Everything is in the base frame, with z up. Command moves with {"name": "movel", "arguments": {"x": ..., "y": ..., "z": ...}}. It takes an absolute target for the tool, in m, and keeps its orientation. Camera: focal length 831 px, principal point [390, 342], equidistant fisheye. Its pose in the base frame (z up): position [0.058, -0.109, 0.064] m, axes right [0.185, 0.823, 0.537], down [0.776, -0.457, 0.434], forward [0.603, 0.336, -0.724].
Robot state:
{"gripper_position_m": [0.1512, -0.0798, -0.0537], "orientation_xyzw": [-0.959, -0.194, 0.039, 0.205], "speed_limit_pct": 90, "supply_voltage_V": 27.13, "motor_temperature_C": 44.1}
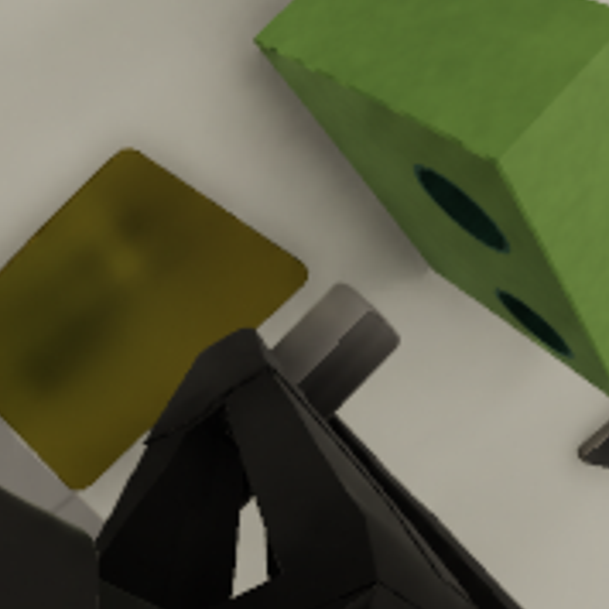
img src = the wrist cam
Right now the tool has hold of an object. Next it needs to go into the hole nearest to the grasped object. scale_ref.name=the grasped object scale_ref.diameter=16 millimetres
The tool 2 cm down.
{"name": "movel", "arguments": {"x": 0.1512, "y": -0.0798, "z": -0.0737}}
